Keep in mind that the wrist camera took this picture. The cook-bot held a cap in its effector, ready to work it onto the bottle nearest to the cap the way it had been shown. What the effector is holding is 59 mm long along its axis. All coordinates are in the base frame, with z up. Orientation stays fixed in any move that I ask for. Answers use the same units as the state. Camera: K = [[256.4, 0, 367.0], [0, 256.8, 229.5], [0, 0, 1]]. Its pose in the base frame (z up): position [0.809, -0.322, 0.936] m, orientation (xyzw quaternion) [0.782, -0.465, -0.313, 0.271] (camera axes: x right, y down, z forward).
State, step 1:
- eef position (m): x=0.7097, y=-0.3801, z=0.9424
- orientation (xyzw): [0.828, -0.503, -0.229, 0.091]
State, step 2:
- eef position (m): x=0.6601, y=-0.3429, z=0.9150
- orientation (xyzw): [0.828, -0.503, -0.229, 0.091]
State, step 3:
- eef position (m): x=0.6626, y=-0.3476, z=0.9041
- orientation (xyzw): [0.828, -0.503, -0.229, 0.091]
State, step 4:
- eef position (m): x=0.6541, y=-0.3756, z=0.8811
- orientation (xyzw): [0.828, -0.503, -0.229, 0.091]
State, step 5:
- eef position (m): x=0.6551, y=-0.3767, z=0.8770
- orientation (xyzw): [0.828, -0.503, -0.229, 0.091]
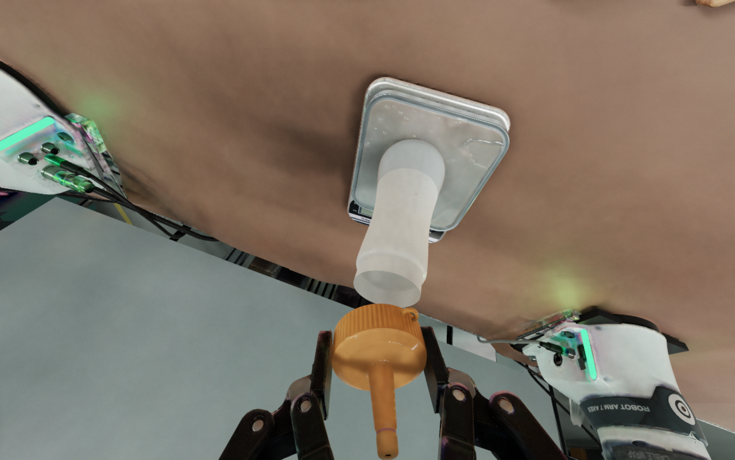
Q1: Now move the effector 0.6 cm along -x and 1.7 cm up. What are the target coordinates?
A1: x=0.6491, y=-0.3767, z=0.8940

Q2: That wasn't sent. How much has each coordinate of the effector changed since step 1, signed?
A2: x=-0.0546, y=0.0034, z=-0.0654
